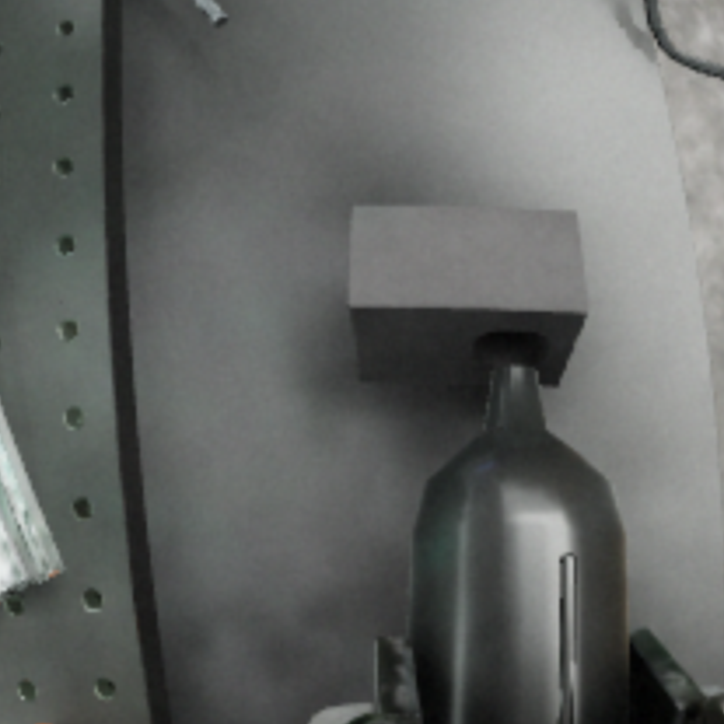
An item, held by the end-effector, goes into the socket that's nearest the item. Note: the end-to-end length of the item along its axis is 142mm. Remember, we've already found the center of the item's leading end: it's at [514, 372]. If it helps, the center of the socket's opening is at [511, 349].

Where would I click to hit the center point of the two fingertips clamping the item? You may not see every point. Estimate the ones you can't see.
[509, 671]
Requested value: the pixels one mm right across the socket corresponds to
4.4
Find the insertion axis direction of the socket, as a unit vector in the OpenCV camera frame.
[0.03, -0.97, 0.24]
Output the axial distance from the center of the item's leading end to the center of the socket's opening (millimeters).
5.8 mm
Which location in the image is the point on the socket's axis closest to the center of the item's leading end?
[512, 372]
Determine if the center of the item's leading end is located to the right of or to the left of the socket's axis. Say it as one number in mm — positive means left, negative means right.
-0.3
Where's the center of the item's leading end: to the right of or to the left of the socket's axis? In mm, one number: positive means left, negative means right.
-0.3
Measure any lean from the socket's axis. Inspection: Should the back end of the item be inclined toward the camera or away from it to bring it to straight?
The back end should be inclined 9° toward the camera.
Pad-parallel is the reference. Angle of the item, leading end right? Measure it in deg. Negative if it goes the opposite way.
+2
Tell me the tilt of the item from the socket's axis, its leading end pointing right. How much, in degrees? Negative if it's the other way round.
+1
